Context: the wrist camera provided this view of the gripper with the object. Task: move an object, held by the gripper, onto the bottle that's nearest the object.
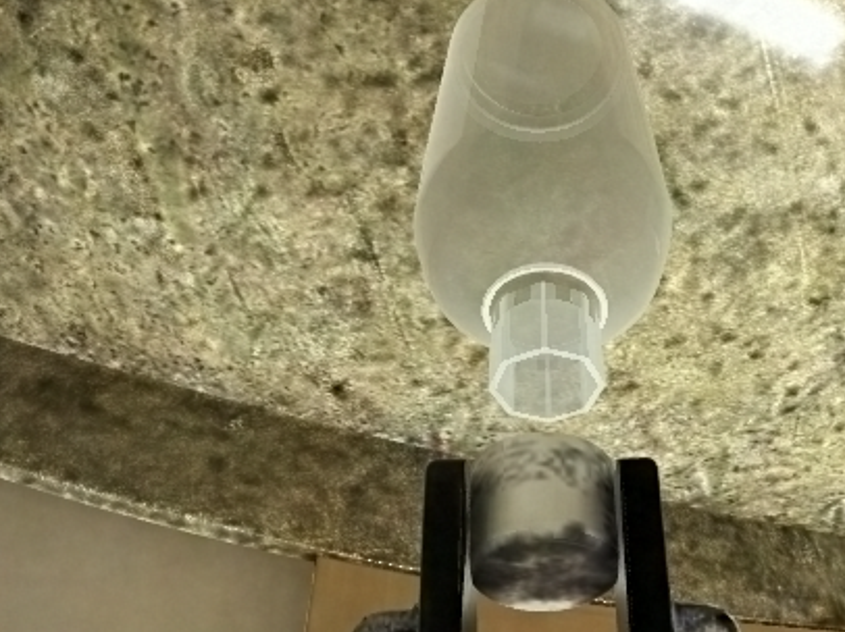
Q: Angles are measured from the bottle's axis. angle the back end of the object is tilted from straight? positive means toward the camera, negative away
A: +4°

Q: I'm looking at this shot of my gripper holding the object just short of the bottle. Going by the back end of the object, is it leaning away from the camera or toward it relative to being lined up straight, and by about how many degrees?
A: Toward the camera, 4°

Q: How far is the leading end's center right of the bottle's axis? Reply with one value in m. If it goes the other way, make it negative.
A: -0.0010

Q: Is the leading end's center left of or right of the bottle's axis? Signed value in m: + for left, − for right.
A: 0.0010

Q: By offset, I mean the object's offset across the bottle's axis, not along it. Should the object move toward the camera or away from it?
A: toward

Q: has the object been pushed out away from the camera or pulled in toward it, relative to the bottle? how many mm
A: pushed out away from the camera, 8.4 mm

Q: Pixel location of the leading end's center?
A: [542, 480]

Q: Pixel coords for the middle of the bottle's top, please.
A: [546, 387]

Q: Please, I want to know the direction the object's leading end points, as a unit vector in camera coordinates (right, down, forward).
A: [-0.02, -0.70, 0.72]

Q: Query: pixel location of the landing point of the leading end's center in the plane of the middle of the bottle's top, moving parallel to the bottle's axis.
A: [542, 414]

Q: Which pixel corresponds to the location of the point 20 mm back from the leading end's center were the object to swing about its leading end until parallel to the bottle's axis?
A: [543, 572]
